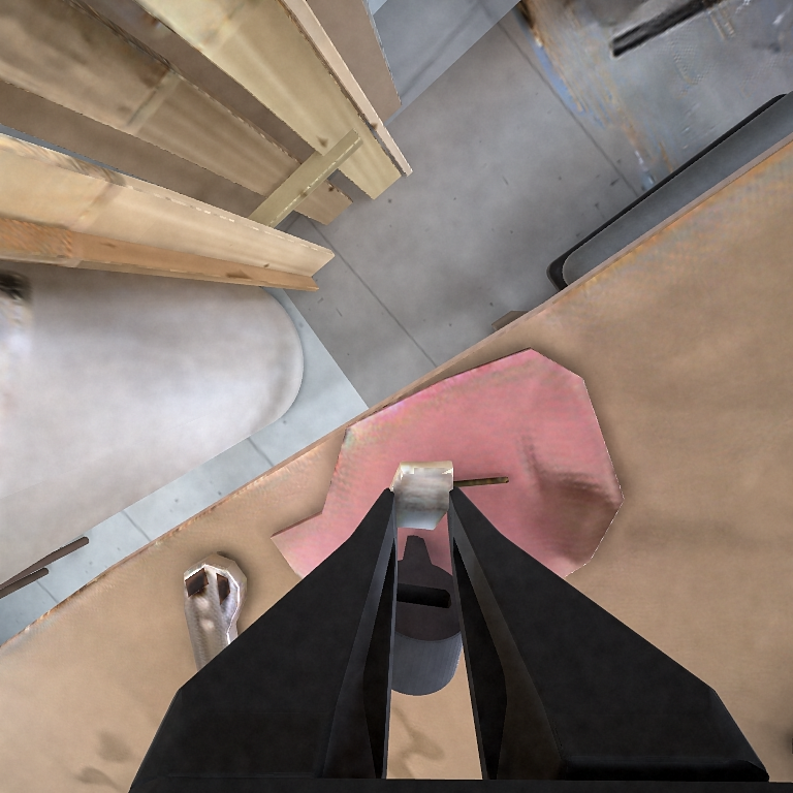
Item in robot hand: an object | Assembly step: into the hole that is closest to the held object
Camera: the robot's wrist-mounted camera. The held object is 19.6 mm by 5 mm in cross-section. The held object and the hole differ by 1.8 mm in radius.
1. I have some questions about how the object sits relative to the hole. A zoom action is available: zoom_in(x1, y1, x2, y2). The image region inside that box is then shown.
zoom_in(280, 360, 610, 690)
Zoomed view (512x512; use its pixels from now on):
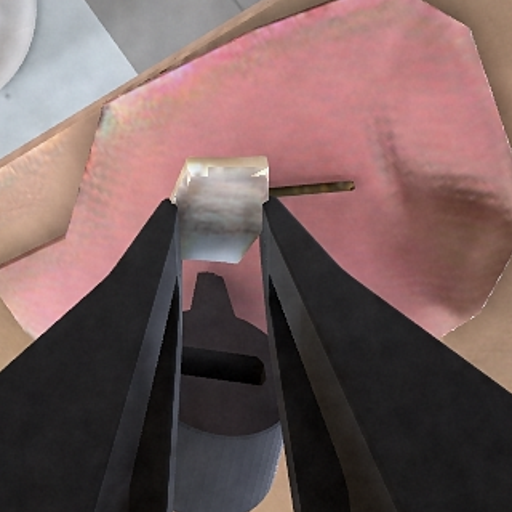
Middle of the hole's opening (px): (216, 364)
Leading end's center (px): (208, 254)
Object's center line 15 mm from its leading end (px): (220, 204)
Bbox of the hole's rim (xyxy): [166, 343, 267, 386]
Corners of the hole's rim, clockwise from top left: (167, 343), (262, 357), (267, 386), (166, 372)
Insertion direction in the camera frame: [-0.16, 0.95, 0.26]
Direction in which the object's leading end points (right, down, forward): [-0.13, 0.83, 0.55]
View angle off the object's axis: 39°
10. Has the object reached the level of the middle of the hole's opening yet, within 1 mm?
No
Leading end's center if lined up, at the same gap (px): (242, 240)
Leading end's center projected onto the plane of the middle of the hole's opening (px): (182, 385)
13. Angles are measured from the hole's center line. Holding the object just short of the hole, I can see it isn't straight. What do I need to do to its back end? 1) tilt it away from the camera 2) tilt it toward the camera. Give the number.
1
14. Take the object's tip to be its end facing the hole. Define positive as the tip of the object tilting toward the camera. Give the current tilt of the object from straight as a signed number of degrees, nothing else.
-18
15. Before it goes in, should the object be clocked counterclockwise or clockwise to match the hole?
clockwise
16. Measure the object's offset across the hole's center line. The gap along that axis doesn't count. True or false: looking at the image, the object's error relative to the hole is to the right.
False
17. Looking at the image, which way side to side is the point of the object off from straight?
Left
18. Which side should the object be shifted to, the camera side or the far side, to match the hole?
The far side, 8.5 mm.
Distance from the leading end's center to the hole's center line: 10.7 mm
